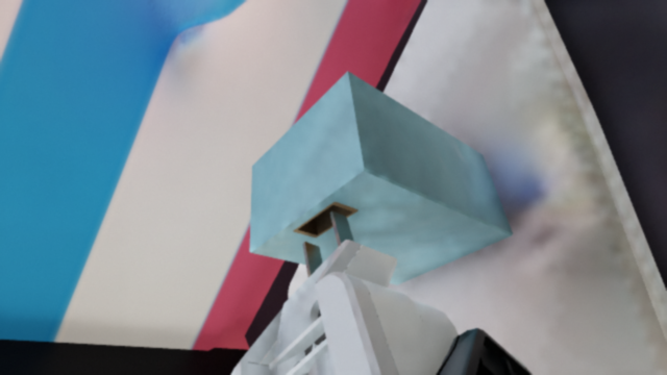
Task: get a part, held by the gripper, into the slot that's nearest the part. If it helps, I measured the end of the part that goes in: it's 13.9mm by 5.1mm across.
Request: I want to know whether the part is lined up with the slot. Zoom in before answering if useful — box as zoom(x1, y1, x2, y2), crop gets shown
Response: zoom(210, 125, 460, 375)
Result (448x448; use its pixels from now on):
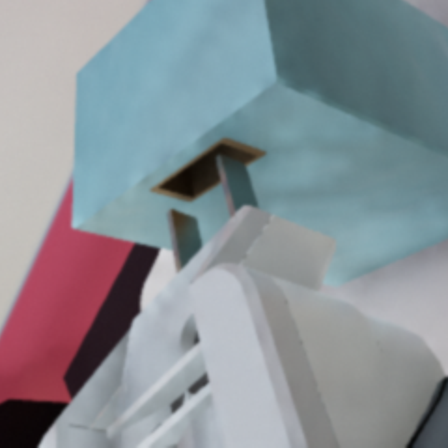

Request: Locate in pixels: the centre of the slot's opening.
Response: [206, 172]

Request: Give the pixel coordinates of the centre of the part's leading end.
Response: [205, 188]

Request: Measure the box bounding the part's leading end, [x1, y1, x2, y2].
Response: [165, 152, 246, 222]

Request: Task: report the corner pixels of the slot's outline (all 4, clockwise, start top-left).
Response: [157, 187], [221, 143], [257, 155], [193, 197]

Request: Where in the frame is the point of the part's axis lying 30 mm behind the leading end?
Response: [247, 370]

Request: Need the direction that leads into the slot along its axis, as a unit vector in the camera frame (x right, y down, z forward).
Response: [-0.09, -0.83, 0.55]

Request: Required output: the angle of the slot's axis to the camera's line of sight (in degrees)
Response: 62°

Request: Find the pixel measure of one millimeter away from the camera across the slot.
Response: 3.1

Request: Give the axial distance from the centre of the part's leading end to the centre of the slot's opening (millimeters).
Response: 4 mm

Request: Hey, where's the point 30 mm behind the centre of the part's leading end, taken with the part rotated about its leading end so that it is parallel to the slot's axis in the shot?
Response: [223, 400]

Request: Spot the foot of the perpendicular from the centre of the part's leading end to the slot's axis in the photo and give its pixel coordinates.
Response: [208, 195]

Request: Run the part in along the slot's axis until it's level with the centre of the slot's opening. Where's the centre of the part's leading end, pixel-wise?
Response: [203, 165]

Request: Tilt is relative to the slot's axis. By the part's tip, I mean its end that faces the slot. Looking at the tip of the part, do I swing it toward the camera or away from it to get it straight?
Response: Toward

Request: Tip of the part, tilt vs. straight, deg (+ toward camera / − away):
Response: -17°

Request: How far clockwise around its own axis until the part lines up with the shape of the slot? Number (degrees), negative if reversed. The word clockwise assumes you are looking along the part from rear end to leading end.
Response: 0

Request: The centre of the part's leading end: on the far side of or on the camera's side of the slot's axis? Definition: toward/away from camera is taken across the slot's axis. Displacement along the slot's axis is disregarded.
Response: Camera's side

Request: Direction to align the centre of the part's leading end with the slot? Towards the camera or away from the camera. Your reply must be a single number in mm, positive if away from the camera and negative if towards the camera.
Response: 2
